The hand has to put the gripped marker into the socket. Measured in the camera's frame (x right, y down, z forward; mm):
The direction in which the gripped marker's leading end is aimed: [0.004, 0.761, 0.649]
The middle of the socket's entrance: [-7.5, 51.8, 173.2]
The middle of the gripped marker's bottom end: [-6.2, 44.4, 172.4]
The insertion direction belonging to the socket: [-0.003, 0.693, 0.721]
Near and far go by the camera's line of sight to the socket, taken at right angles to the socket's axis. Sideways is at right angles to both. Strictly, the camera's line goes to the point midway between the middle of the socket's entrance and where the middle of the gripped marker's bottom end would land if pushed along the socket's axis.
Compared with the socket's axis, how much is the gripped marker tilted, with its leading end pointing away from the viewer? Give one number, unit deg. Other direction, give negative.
-5.6
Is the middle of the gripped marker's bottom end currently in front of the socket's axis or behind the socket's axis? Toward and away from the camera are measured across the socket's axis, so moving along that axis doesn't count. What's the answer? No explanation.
Behind
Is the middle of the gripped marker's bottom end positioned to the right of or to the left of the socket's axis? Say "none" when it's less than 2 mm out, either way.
none
